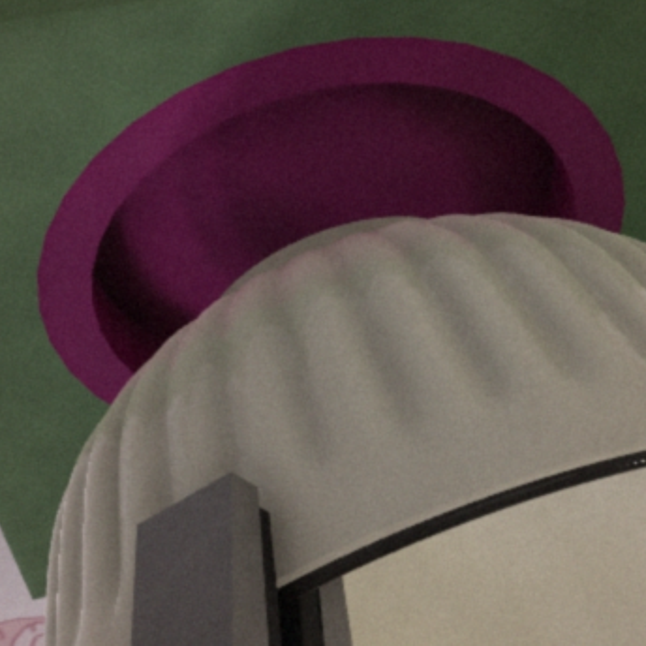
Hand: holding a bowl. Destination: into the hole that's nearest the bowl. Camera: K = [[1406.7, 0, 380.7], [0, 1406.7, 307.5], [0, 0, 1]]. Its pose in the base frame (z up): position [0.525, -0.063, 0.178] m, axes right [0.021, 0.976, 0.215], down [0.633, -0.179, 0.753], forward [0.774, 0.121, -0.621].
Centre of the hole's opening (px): (340, 271)
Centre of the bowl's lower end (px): (341, 310)
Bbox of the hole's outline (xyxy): [92, 83, 575, 419]
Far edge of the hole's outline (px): (375, 407)
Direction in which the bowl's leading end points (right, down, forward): [-0.33, -0.80, 0.50]
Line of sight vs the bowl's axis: 59.5 deg
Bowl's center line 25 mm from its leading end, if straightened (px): (375, 439)
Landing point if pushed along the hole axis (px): (332, 276)
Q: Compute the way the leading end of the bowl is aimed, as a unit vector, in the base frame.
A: [-0.13, -0.12, -0.98]
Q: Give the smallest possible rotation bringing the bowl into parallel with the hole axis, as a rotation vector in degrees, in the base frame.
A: [7, -7, 0]
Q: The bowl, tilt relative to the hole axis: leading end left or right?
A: Left
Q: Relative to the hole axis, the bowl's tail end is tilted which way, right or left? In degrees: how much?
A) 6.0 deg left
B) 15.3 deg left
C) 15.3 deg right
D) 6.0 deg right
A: D
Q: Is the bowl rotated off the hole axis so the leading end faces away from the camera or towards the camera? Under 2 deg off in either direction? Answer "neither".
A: Towards
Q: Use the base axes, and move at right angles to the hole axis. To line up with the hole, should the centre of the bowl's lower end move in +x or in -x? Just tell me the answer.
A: -x
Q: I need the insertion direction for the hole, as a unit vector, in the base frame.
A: [0.00, 0.00, -1.00]
